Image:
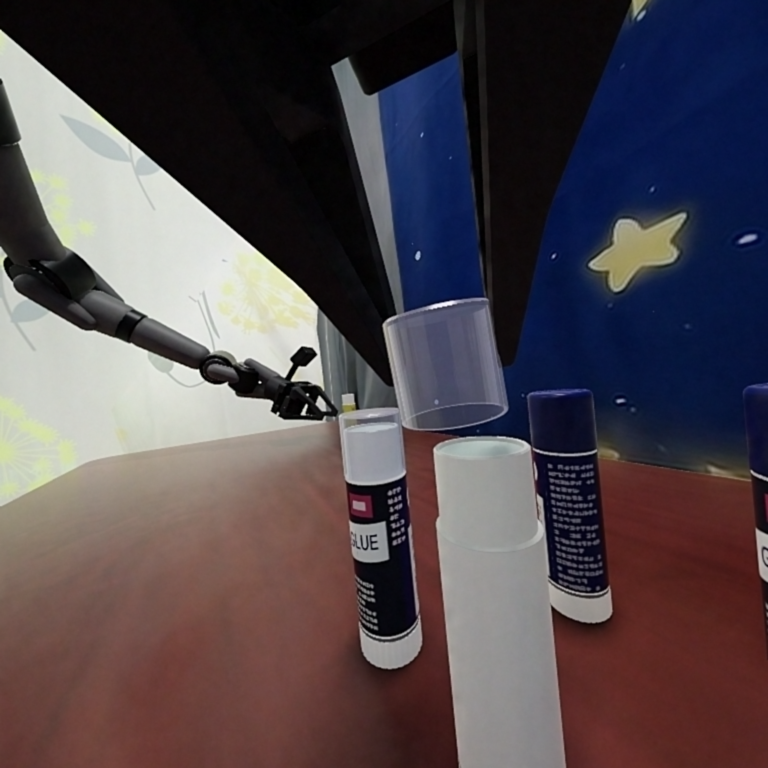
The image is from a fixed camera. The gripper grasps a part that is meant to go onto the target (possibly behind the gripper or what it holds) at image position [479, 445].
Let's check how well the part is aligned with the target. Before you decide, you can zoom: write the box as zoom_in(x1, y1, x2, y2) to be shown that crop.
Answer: zoom_in(340, 250, 620, 530)
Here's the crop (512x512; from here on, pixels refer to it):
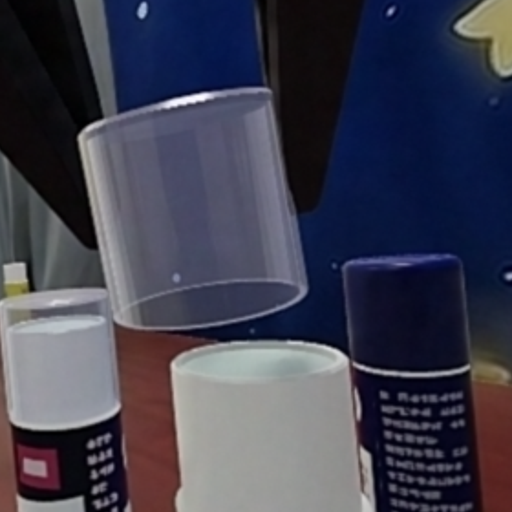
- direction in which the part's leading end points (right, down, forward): [0.19, 0.98, 0.08]
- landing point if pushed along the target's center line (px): [212, 363]
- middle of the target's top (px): [255, 357]
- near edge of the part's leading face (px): [205, 327]
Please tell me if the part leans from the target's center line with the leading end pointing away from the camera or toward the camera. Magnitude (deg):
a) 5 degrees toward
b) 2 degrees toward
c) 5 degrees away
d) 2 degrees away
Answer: c
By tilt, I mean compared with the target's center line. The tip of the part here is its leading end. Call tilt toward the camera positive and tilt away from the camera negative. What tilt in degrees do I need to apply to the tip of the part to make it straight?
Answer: +5°
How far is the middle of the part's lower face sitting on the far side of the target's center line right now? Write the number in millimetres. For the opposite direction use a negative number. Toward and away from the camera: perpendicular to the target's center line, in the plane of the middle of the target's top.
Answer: -2.6
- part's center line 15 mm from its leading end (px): [186, 189]
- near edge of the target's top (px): [261, 380]
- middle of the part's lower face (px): [206, 301]
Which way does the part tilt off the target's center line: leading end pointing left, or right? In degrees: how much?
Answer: right, 4 degrees
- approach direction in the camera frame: [0.10, 1.00, 0.01]
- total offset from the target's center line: 6.1 mm
